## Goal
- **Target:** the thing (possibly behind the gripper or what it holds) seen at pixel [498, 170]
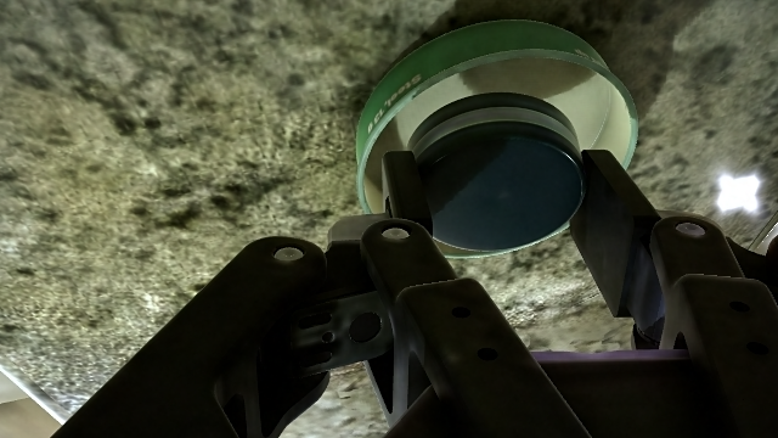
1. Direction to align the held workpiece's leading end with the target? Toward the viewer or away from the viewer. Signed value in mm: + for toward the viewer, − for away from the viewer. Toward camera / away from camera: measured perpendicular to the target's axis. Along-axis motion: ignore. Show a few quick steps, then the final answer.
Leading end at [490, 156], target at [498, 170]
Gap along the axis ≈ 8.6 mm
Pushed straight in, it lands at [481, 131]
Its miss has a component of 41.9 px toward the viewer
Scale that way ≈ 2.74 px/mm
Offset = 41.9 / 2.74 = 15.3 mm
Answer: -15.3

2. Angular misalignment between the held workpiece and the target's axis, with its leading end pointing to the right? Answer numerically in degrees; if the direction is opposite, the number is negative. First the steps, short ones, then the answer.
Leading end at [490, 156]
10 mm back along its center line: [494, 188]
If it were straight, that would be at [501, 187]
The difference has a component of 6.5 px to the left
At about 4.5 px/mm, that's 6.5 / 4.5 = 1.4 mm
Its back end leans asin(1.4 / 10) = 8° that way, so its leading end points to the right
Answer: +8
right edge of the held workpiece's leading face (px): [576, 134]
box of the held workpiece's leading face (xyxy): [404, 90, 577, 211]
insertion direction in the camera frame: [-0.16, -0.75, 0.64]
